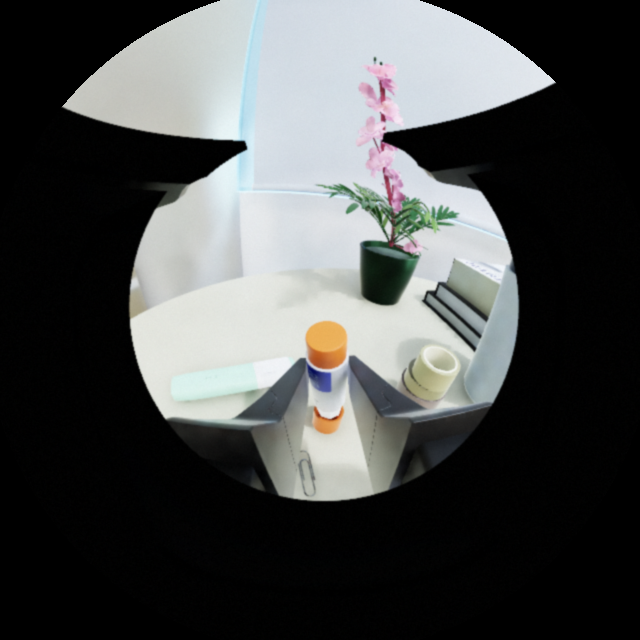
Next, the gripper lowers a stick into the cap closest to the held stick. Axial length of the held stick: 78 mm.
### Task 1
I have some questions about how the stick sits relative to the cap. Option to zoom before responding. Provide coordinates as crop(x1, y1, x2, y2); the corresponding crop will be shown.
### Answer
crop(260, 340, 370, 450)
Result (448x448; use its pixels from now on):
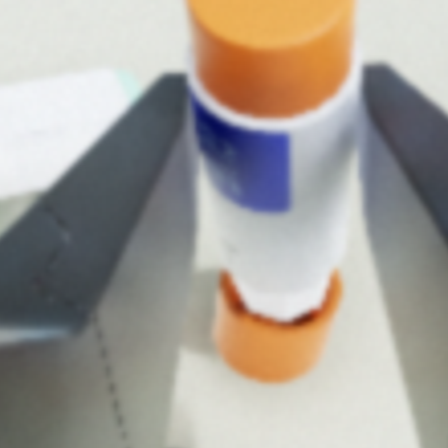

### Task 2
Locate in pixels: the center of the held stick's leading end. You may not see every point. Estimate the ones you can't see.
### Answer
(282,276)

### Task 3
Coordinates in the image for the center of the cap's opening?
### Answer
(281,284)

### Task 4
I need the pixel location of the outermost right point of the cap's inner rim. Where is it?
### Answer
(333,293)

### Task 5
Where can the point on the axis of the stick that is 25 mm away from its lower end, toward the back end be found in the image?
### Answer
(280,212)

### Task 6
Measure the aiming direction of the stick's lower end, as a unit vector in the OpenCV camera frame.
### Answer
[0.05, 0.71, 0.71]

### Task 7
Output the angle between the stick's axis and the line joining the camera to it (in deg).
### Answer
23.2

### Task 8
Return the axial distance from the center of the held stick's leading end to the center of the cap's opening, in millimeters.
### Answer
2.5

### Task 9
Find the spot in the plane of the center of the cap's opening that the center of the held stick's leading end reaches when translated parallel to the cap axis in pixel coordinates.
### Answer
(281,285)

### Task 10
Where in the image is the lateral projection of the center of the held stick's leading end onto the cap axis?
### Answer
(283,275)

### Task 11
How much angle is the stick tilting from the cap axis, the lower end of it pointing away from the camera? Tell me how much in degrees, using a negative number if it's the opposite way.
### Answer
12.7

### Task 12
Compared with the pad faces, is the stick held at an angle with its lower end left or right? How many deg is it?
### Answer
0.0°

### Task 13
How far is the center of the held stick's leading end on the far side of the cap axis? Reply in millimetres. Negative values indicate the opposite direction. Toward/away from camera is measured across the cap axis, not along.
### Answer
-0.2

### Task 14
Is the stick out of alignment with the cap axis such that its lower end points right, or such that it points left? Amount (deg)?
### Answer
5.5° right
